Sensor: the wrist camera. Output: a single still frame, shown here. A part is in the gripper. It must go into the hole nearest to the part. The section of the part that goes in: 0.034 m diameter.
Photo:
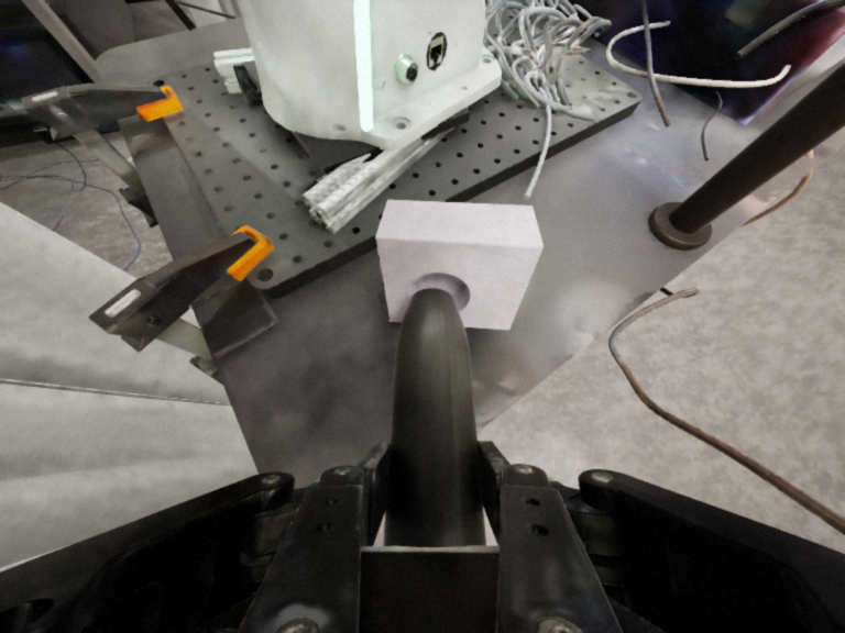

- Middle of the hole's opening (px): (438, 296)
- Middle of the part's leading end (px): (431, 299)
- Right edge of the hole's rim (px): (470, 298)
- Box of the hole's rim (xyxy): [407, 272, 470, 315]
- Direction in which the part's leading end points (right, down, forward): [0.01, -0.87, 0.49]
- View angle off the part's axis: 57°
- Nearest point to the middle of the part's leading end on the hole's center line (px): (438, 299)
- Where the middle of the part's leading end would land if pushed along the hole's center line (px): (432, 296)

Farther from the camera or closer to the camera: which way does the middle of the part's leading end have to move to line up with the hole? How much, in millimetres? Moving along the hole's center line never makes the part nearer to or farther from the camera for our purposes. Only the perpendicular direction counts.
0 mm

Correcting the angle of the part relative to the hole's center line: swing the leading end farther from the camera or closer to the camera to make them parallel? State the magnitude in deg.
8° farther

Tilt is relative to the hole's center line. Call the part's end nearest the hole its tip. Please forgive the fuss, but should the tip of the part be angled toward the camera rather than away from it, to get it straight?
No

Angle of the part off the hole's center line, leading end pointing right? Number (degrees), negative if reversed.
-5

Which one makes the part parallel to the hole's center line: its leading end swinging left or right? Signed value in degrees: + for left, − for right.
-5
